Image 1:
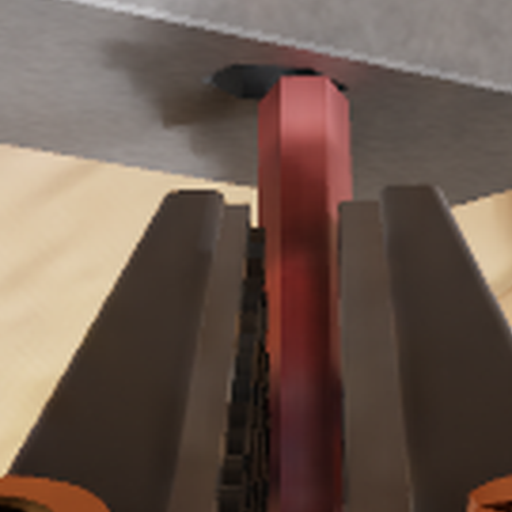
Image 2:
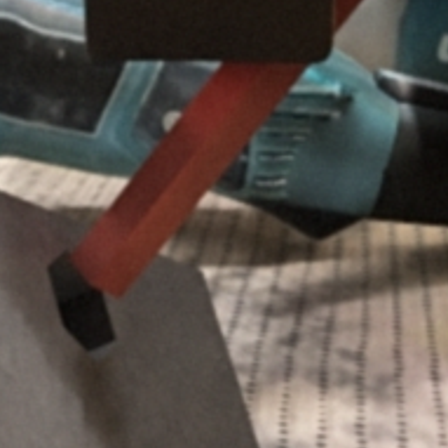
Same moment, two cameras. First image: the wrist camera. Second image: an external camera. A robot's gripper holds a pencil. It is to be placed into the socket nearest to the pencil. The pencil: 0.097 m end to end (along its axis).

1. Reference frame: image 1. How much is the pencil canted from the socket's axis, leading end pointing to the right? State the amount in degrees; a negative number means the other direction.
-3
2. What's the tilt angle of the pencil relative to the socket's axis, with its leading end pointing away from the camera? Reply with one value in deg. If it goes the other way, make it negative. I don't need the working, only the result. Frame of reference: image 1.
25
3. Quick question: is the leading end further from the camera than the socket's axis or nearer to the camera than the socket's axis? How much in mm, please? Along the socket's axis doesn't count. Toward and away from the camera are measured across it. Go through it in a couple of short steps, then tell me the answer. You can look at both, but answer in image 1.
Image 1: leading end at [303, 102], socket at [275, 83]
Image 2: leading end at [98, 273], socket at [82, 304]
Let g be the gap along the axis, d the offset away from image 1's camera, and s the offset to the right in image 1
s ≈ 2.5 mm
In image 1 it looks 1.5 mm out along the axis: 0.96 g + 0.28 d = 1.5
In image 2 it looks -2.3 mm across the axis (down is positive): 0.99 d - 0.17 s = -2.3
Solving: g = 2.1 mm, d = -1.9 mm
Answer: nearer, 1.9 mm
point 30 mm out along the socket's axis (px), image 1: [254, 432]
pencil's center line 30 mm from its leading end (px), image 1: [306, 403]
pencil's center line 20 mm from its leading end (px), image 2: [218, 122]
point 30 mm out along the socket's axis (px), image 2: [357, 185]
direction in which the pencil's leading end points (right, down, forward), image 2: [-0.57, 0.76, 0.33]
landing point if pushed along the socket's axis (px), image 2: [81, 280]
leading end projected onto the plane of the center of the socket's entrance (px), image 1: [305, 79]
